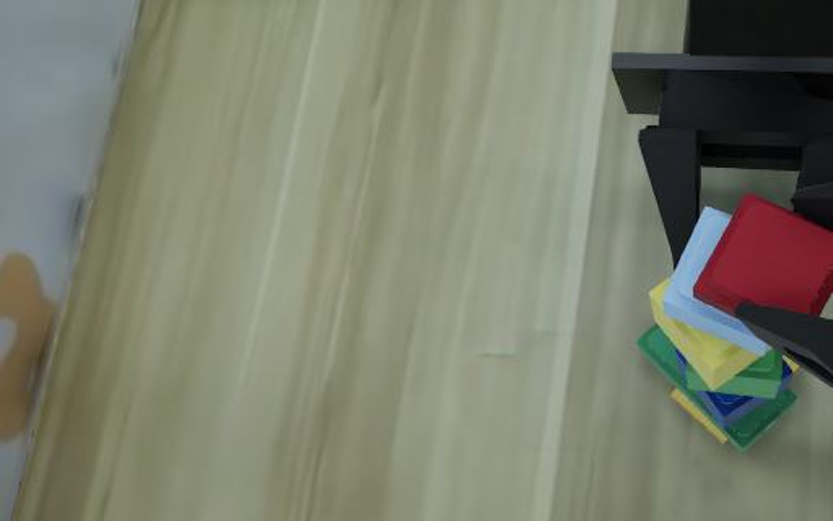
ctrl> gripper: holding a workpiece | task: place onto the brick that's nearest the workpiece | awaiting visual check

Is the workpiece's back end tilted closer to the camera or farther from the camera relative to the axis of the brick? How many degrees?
farther, 1°
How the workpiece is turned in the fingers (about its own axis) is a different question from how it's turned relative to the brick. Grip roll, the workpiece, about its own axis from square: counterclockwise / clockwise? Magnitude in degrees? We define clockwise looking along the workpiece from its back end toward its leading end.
counterclockwise, 1°
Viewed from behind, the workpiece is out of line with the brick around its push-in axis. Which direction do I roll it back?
Counterclockwise
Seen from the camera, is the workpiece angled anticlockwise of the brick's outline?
No
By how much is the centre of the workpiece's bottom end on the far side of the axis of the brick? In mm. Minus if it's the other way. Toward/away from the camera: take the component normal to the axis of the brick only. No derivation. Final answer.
-2.2
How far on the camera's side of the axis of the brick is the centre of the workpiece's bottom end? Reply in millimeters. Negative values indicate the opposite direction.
2.2
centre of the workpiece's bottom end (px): [772, 274]
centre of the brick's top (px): [735, 267]
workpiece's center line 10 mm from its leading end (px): [774, 264]
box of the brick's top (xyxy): [672, 210, 800, 328]
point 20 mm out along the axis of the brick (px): [736, 246]
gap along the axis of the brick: 4.2 mm
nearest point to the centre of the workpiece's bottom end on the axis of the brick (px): [736, 263]
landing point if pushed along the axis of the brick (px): [771, 278]
